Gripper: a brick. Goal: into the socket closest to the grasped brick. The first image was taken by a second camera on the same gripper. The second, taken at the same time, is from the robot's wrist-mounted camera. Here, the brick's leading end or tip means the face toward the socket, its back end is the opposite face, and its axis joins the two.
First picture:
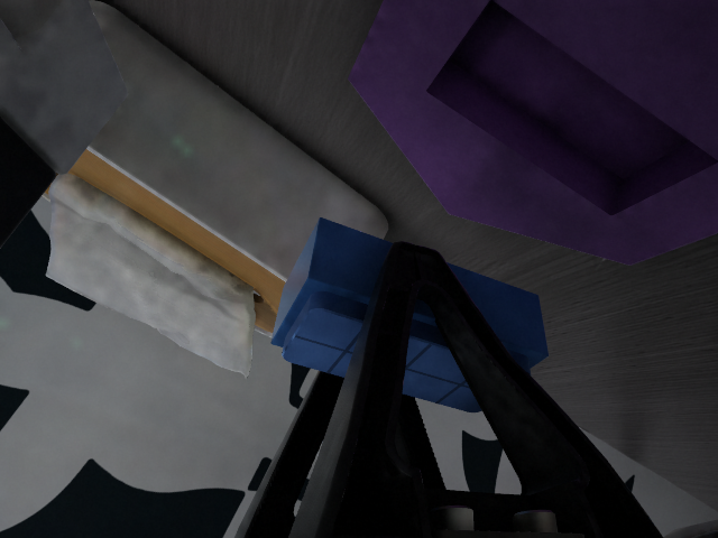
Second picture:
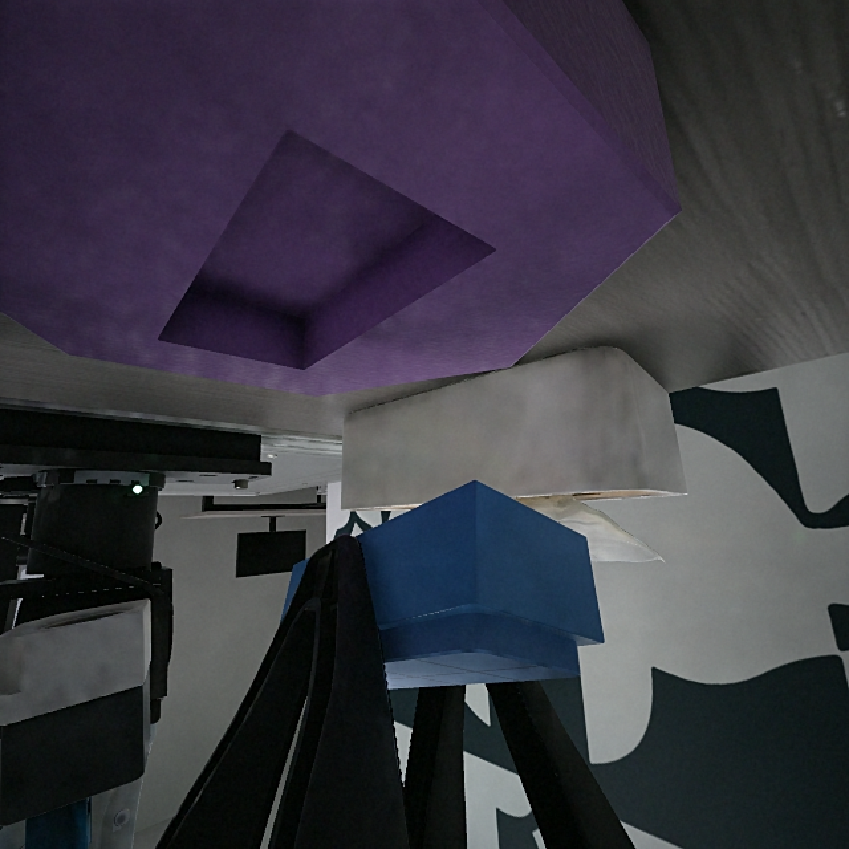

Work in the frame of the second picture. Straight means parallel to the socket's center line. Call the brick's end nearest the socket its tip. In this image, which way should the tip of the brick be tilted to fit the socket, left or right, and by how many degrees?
Left, 8 degrees
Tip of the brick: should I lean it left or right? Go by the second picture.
Left.
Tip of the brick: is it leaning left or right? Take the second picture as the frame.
Right.
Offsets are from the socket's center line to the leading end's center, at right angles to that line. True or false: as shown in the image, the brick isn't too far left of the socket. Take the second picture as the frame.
True
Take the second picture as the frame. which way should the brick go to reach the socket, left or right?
left
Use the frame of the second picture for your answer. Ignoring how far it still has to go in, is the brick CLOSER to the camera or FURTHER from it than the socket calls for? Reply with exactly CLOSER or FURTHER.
FURTHER
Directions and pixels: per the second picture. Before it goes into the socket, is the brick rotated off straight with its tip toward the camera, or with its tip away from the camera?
It's rotated with its tip away from the camera.
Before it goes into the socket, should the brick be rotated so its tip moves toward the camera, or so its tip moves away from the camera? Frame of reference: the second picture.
It should be rotated so its tip moves toward the camera.
